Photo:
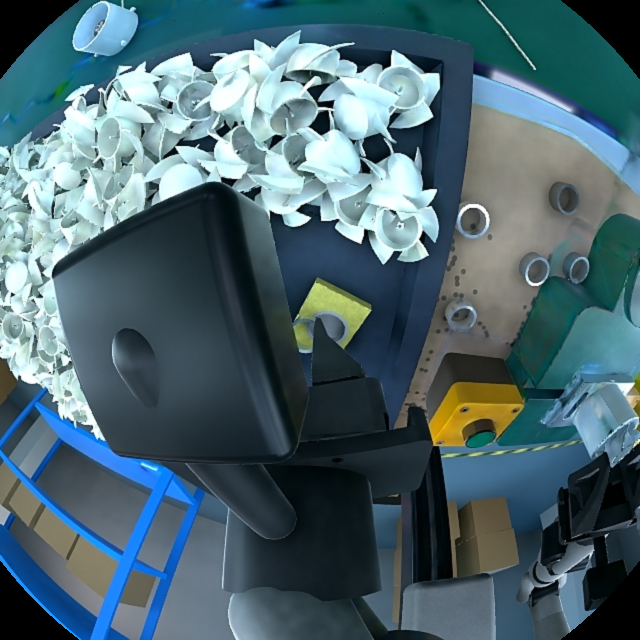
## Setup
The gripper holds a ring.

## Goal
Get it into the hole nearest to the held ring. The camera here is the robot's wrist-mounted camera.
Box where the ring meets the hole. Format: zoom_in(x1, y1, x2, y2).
zoom_in(250, 260, 380, 390)
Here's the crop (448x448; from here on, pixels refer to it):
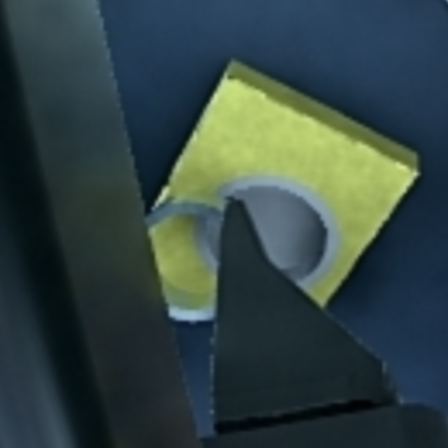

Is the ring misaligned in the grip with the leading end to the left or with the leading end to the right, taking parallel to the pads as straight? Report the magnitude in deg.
Right, 2°

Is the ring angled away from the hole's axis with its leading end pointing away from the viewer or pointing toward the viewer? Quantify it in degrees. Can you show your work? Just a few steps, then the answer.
If it were straight, the ring would be seen about 36° from end-on
It's seen about 17° from end-on
Its tail end leans 36 - 17 = 19° toward the viewer, so its leading end points away from the viewer
Final answer: Away, 19°

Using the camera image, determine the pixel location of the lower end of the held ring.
[198, 247]

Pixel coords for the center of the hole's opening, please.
[266, 238]

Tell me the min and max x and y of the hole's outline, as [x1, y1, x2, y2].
[206, 186, 326, 287]

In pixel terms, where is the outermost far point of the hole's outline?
[253, 285]

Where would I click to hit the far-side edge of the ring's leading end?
[184, 301]

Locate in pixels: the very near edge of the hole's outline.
[280, 188]

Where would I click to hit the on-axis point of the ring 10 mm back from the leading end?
[190, 260]

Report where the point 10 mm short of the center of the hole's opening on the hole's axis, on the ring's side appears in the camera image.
[260, 265]

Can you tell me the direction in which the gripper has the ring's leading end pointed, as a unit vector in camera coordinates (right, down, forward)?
[0.11, -0.20, 0.97]

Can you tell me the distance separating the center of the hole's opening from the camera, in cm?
19.8 cm

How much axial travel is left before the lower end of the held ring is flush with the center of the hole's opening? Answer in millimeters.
8.5 mm

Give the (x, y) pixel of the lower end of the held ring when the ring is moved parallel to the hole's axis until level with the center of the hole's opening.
[205, 225]
